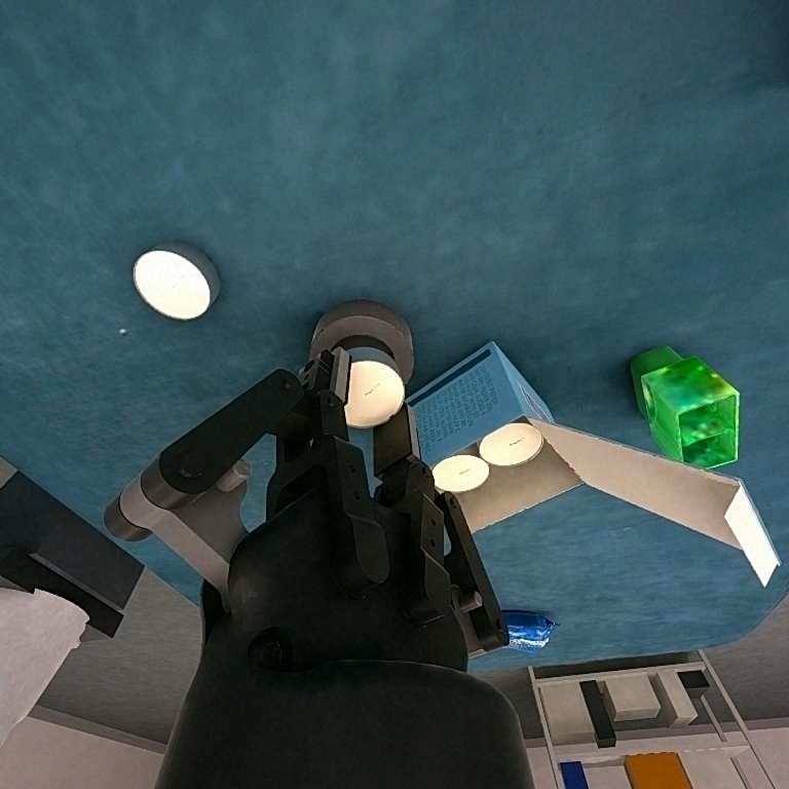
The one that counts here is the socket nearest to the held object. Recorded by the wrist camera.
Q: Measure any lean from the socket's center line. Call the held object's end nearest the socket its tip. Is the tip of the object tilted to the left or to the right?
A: The tip is tilted to the left.
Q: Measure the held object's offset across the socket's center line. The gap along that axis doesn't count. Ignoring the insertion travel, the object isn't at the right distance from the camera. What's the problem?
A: It's too close to the camera.
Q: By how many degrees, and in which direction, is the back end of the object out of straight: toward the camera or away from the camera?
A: 8°, toward the camera
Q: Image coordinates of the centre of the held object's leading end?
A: [362, 380]
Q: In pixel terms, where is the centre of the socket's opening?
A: [361, 364]
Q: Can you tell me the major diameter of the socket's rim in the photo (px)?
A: 67 px
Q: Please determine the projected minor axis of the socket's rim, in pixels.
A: 55 px
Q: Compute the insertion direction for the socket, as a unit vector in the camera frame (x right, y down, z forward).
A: [-0.02, -0.62, 0.78]
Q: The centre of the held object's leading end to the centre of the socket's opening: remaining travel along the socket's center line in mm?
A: 32 mm
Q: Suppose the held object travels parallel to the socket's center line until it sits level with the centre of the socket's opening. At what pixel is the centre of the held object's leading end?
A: [365, 347]
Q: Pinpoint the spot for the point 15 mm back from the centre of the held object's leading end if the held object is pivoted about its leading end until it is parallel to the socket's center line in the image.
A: [361, 399]
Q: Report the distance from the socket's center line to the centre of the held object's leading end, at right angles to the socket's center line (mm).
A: 12 mm
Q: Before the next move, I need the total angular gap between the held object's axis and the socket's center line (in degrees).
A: 10 deg
